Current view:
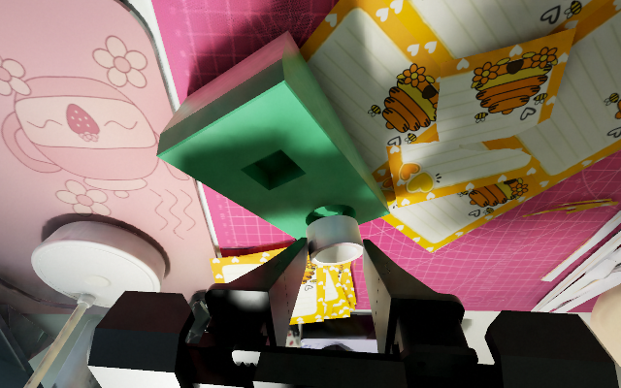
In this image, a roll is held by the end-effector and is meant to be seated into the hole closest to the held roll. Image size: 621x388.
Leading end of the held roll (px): [331, 228]
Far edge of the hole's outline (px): [332, 229]
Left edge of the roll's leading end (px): [306, 233]
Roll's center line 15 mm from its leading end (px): [335, 249]
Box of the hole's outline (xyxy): [305, 204, 356, 229]
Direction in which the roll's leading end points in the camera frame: [-0.13, -0.82, 0.55]
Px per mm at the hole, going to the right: 1.5
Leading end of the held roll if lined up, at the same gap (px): [333, 230]
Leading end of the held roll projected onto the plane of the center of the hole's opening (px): [329, 215]
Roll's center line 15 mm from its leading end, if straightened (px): [335, 249]
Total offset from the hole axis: 3 mm
